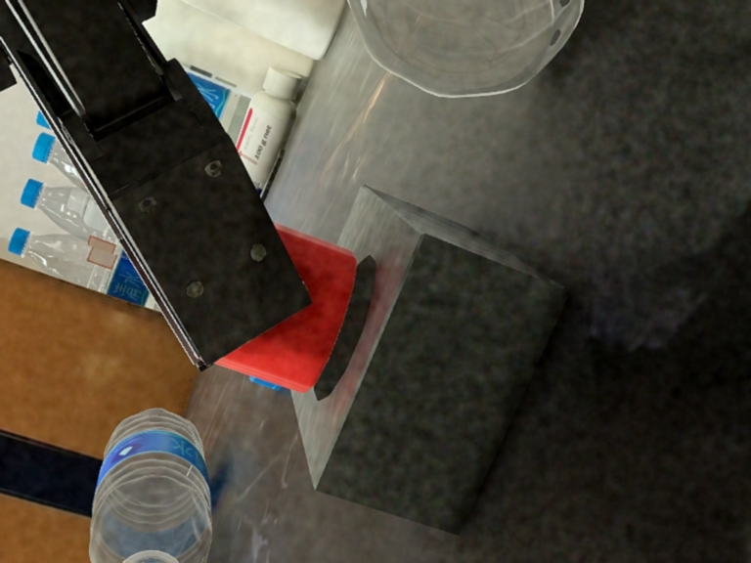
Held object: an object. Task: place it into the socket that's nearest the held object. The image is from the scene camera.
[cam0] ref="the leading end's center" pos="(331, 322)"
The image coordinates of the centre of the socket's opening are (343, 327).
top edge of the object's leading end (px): (355, 252)
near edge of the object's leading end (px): (343, 327)
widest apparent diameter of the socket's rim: 154 px
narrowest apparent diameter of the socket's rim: 35 px
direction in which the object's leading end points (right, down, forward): [0.93, 0.32, 0.17]
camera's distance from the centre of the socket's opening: 22.1 cm
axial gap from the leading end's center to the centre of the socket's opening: 3.1 mm
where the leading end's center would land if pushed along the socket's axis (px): (343, 327)
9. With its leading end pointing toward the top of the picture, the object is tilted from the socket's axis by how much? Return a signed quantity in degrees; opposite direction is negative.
+1
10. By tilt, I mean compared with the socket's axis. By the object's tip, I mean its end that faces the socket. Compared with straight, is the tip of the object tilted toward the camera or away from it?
The tip is tilted 4° toward the camera.
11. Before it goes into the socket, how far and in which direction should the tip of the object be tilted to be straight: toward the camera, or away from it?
4° away from the camera
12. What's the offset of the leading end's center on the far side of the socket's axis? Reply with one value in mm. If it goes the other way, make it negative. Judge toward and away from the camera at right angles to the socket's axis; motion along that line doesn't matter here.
+0.1
